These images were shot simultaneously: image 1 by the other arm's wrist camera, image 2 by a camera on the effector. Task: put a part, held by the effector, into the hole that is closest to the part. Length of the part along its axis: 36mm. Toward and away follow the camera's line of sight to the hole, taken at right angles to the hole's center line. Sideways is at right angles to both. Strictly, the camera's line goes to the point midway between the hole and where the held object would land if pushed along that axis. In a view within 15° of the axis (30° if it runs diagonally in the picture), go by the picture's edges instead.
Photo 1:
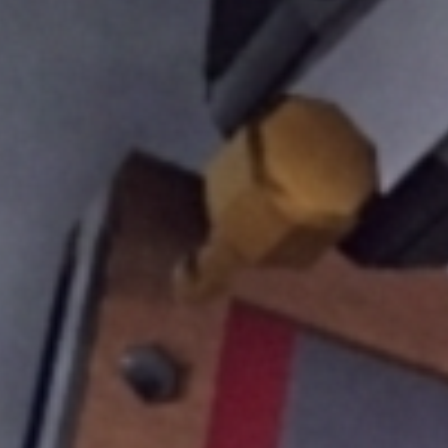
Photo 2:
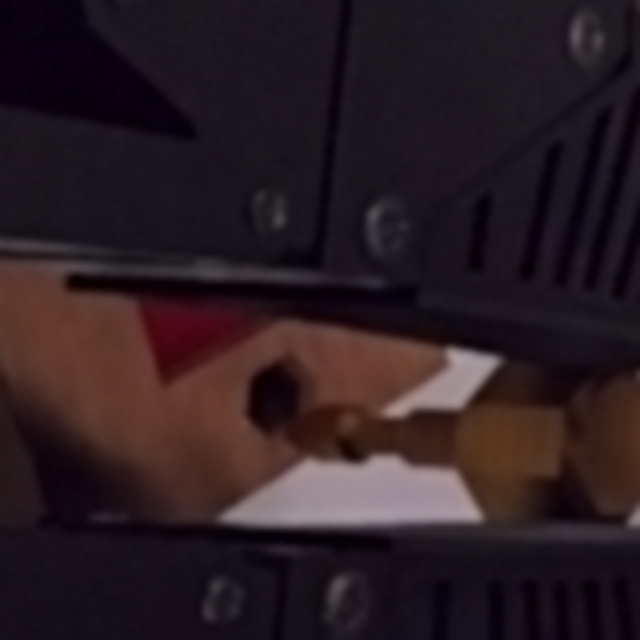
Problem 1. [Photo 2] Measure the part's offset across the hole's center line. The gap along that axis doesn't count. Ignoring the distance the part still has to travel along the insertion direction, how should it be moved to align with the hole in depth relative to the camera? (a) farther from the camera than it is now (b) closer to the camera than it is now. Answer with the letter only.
a
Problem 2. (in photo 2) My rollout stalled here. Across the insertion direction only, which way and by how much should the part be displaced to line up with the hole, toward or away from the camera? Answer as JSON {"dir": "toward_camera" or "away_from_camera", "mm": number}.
{"dir": "away_from_camera", "mm": 6}
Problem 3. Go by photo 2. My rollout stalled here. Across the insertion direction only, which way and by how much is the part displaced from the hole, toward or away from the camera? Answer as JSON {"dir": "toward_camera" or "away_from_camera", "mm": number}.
{"dir": "toward_camera", "mm": 6}
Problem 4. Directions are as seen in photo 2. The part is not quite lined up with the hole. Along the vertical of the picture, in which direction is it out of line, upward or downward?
Downward
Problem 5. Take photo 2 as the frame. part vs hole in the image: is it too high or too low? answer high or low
low
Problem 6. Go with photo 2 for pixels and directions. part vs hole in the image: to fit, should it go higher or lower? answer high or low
high
